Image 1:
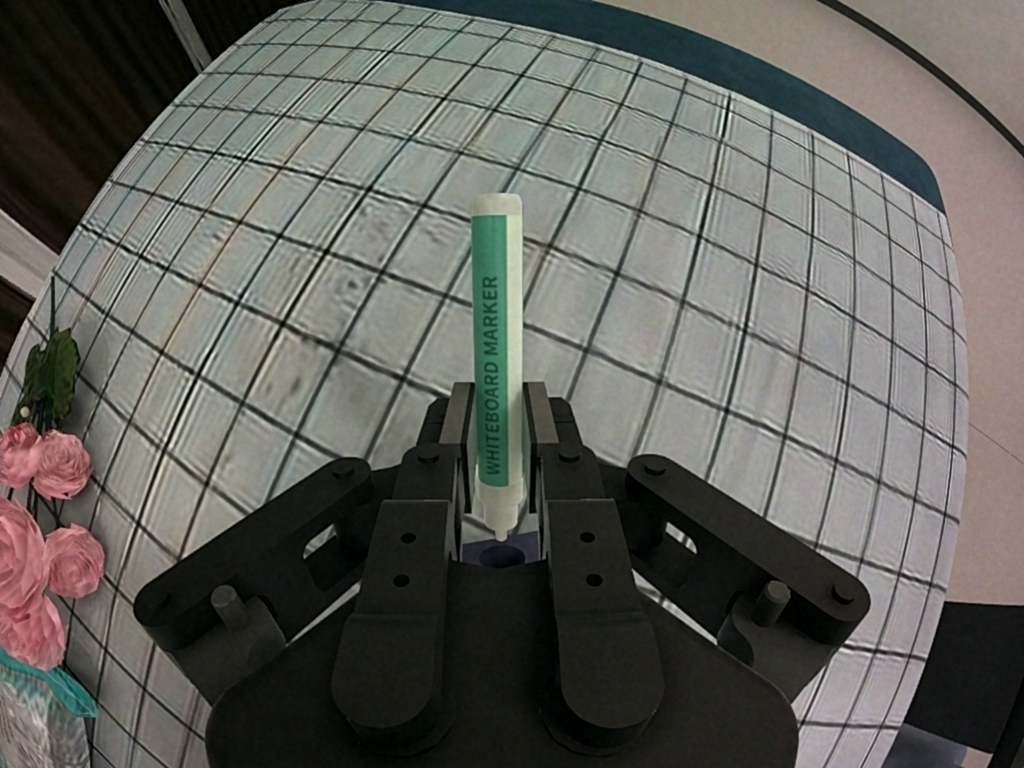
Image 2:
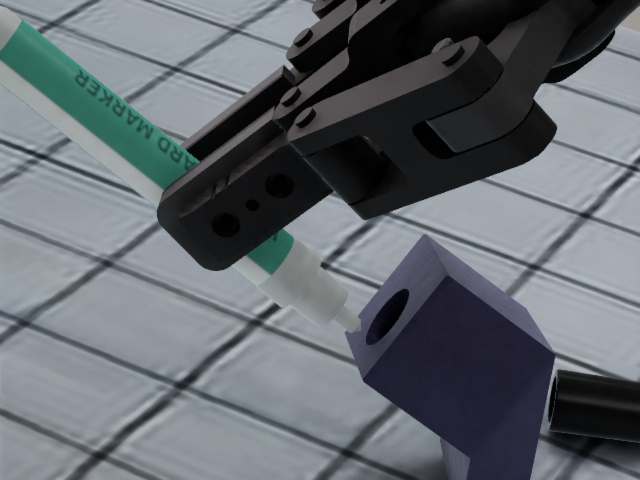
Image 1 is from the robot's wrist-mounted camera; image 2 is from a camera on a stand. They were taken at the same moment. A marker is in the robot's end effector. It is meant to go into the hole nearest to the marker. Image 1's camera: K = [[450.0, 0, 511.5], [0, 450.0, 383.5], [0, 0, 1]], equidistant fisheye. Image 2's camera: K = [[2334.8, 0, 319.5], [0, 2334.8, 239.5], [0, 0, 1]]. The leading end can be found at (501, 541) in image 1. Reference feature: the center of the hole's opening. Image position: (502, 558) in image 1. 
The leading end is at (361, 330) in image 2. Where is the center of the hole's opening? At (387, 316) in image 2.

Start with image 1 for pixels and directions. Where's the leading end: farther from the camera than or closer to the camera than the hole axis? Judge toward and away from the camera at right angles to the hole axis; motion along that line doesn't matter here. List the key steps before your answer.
Image 1: leading end at (501, 541), hole at (502, 558)
Image 2: leading end at (361, 330), hole at (387, 316)
Let g be the gap along the axis, d the offset away from image 1's camera, and s the offset to the right in image 1
s ≈ -0.2 mm
In image 1 it looks 6.0 mm out along the axis: 0.8 g + 0.6 d = 6.0
In image 2 it looks 6.3 mm across the axis (down is positive): 0.9 d - 0.44 s = 6.3
Solving: g = 2.3 mm, d = 6.9 mm
So: farther

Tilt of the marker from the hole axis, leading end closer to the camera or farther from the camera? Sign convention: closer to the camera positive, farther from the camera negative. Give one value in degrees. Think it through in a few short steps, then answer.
Leading end at (501, 541)
50 mm back along its center line: (499, 411)
If it were straight, that would be at (499, 408)
The difference has a component of 2.6 px closer to the camera
At about 1.01 px/mm, that's 2.6 / 1.01 = 2.6 mm
Its tail end leans asin(2.6 / 50) = 3° that way, so its leading end points farther from the camera
So: -3
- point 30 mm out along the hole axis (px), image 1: (500, 482)
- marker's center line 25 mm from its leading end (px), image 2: (281, 267)
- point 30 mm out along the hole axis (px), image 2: (287, 244)
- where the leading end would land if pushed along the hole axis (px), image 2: (368, 336)
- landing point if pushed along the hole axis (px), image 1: (501, 546)
